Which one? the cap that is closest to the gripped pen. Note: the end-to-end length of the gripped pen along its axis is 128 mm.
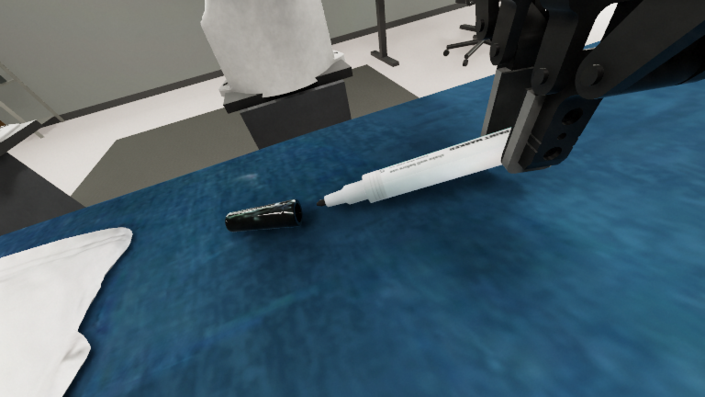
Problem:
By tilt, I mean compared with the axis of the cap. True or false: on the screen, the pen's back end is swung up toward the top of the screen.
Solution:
True
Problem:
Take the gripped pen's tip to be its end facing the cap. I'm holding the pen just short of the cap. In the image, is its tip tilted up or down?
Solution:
Down
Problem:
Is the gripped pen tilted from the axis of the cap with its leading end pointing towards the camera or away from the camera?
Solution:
away
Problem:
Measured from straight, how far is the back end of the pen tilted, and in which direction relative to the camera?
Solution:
8°, toward the camera
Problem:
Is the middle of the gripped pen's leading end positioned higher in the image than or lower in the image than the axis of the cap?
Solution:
higher
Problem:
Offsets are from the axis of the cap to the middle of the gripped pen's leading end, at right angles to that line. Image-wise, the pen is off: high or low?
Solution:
High
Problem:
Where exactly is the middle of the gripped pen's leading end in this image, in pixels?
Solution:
(316, 204)
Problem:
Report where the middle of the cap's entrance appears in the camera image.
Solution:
(298, 212)
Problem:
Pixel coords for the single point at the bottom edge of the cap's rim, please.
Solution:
(299, 222)
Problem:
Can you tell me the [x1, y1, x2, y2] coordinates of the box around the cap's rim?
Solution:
[294, 203, 301, 222]
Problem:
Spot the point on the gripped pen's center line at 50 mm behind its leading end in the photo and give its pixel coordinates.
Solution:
(398, 179)
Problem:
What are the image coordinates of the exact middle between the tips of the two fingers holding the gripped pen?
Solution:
(517, 140)
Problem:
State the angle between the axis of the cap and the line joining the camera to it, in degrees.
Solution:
72°
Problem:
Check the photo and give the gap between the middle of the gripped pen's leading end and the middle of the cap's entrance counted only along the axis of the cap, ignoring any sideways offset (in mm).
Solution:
11.7 mm
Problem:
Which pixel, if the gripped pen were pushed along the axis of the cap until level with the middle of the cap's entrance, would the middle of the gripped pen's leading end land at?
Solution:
(297, 207)
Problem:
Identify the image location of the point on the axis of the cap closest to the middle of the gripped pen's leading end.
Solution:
(317, 209)
